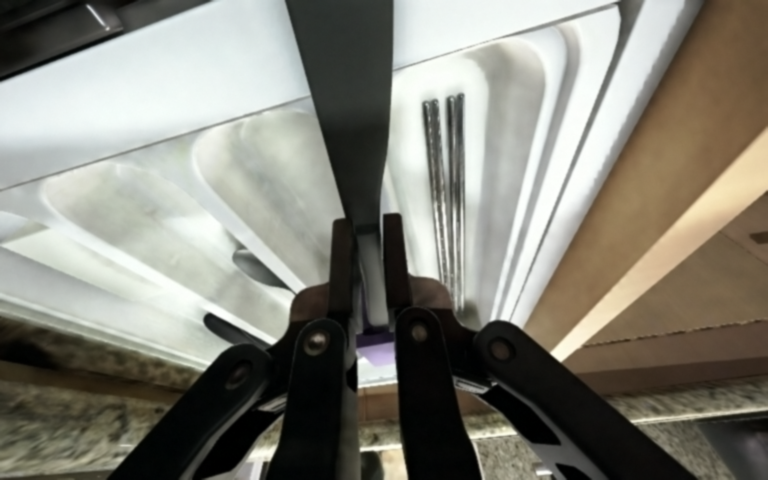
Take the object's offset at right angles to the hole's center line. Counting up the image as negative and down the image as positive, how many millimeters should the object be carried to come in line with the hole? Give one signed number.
+2.7 mm
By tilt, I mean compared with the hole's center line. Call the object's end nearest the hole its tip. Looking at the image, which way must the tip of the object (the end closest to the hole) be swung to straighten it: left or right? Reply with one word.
right
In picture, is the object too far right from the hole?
Yes
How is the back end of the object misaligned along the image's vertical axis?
Tilted down
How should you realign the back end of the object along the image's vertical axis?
Tilt it up
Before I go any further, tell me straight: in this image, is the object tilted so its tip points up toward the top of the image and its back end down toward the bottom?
Yes
